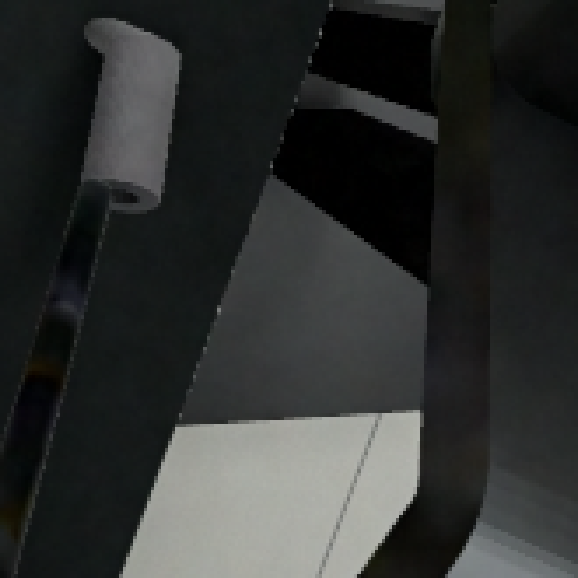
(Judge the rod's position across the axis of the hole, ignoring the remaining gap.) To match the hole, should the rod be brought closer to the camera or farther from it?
Farther
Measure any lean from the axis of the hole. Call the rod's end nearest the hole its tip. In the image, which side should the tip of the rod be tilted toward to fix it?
Left
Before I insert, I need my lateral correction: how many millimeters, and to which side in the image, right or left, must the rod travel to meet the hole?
5.2 mm, right
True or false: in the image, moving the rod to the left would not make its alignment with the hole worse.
False
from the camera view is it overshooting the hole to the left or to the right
to the left
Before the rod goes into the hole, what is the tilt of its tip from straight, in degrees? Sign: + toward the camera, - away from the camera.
-23.3°
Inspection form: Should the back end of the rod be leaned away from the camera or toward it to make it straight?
The back end should be leaned 23.3° away from the camera.
